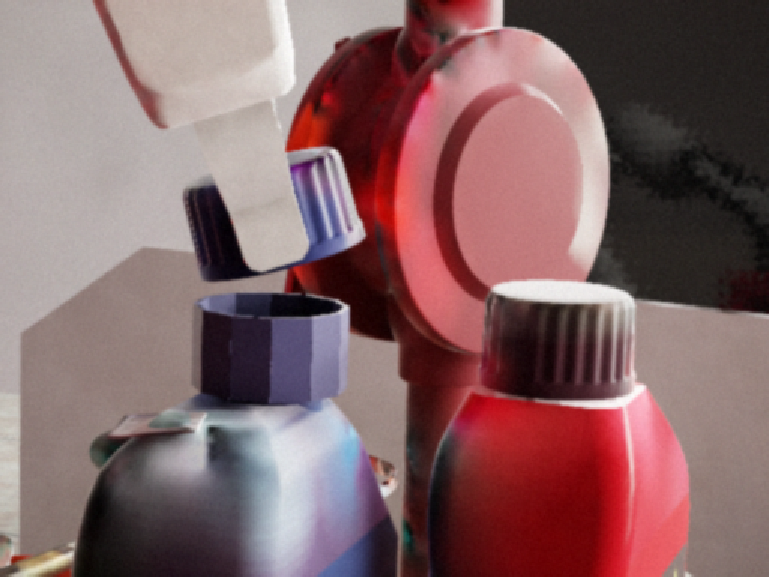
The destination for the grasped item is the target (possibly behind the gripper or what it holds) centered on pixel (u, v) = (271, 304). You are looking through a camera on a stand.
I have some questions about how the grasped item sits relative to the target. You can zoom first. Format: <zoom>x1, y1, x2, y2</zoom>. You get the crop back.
<zoom>120, 80, 450, 410</zoom>
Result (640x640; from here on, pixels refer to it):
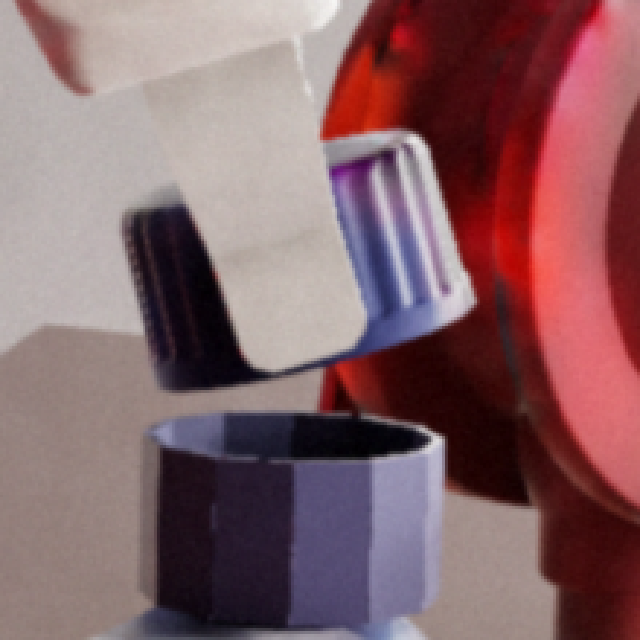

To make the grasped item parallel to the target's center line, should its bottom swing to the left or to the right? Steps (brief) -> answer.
Bottom at (315, 342)
10 mm back along its center line: (298, 276)
If it were straight, that would be at (317, 274)
The difference has a component of 19.1 px to the left
At about 6.85 px/mm, that's 19.1 / 6.85 = 2.8 mm
Its top leans asin(2.8 / 10) = 16° that way, so its bottom points to the right
Final answer: Left
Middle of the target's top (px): (293, 435)
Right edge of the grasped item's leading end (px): (475, 301)
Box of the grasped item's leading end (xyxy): [154, 295, 475, 391]
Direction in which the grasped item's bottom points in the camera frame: [0.24, 0.95, 0.18]
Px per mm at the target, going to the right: 7.1
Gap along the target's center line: 10.2 mm
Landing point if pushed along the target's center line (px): (313, 410)
